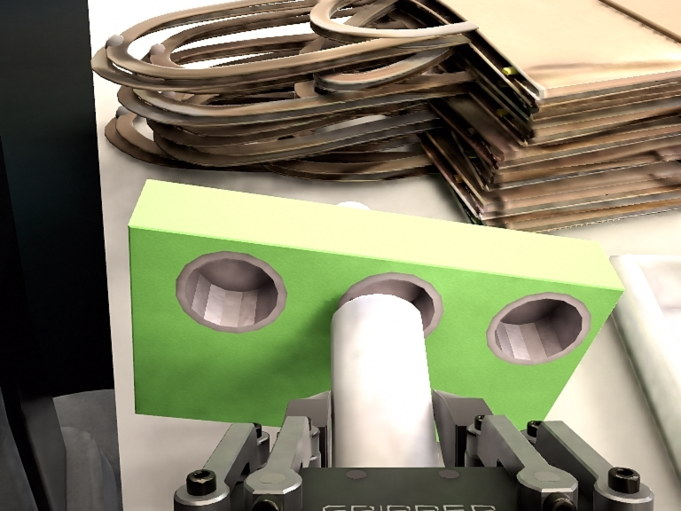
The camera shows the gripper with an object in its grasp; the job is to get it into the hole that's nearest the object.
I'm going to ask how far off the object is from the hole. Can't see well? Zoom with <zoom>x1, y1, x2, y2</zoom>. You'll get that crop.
<zoom>250, 201, 560, 511</zoom>
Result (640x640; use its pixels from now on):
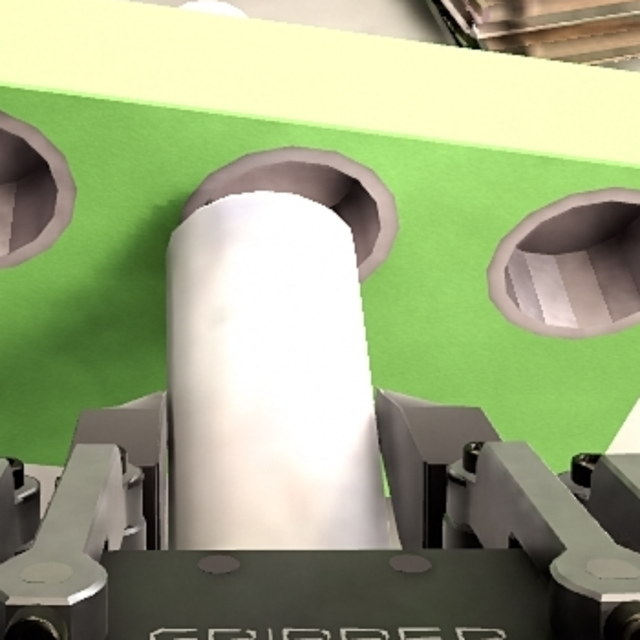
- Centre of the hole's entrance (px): [288, 231]
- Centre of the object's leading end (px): [259, 241]
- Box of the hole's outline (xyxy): [195, 160, 381, 295]
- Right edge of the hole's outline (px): [381, 221]
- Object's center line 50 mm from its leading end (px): [276, 489]
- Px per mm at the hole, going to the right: 5.1
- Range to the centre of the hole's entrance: 25.7 cm
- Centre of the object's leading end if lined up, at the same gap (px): [291, 257]
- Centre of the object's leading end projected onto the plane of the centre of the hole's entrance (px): [257, 215]
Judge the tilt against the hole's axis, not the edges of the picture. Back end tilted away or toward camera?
away
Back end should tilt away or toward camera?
toward
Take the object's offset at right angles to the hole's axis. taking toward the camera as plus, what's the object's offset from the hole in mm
+5.2 mm
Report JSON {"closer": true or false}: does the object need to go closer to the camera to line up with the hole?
{"closer": false}
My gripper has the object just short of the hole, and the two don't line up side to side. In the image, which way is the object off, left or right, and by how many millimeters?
Left, 5.8 mm
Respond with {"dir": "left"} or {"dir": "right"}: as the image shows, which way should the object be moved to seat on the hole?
{"dir": "right"}
